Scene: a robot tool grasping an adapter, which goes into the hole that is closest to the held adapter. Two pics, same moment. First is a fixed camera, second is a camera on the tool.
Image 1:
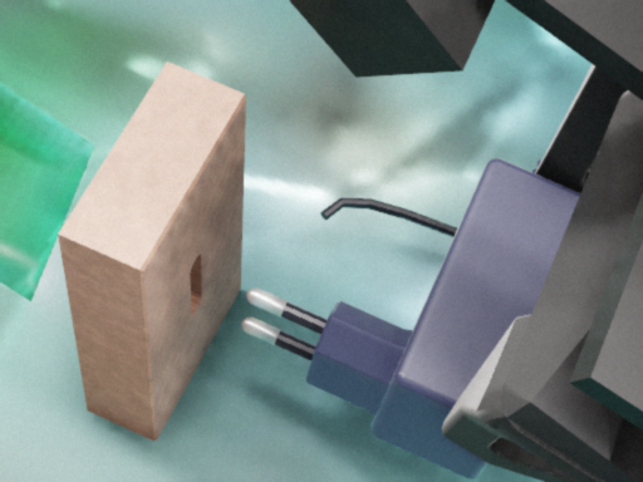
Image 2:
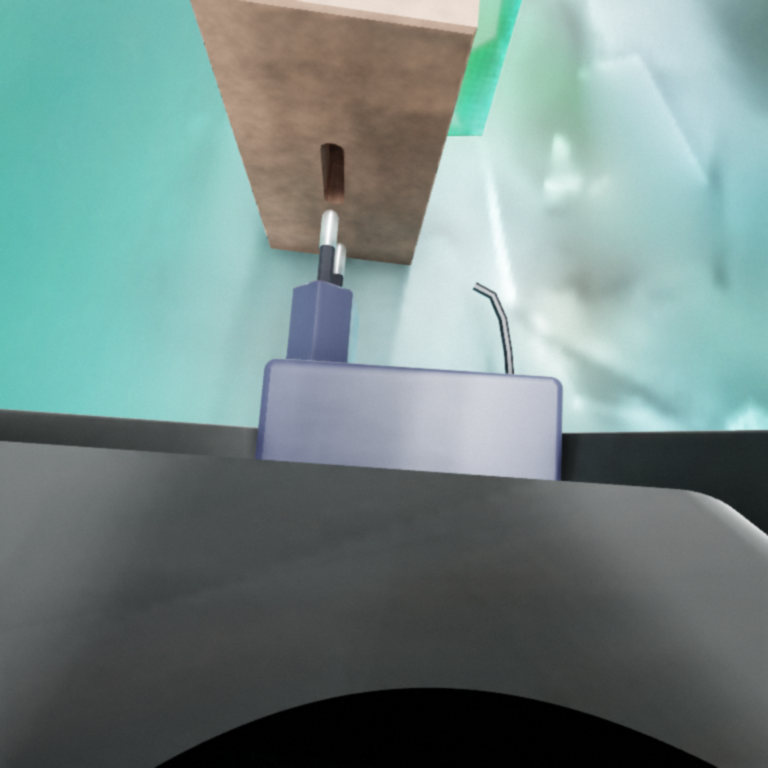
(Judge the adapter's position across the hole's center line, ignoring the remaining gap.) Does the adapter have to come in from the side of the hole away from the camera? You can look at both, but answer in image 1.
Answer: Yes
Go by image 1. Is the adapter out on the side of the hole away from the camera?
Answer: Yes
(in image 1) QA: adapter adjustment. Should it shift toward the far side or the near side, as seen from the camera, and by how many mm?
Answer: Near side, 4.6 mm
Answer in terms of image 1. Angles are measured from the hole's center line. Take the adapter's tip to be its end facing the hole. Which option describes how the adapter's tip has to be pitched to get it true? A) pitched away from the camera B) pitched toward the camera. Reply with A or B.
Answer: A
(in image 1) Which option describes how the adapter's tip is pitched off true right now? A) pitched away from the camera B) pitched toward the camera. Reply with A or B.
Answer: B
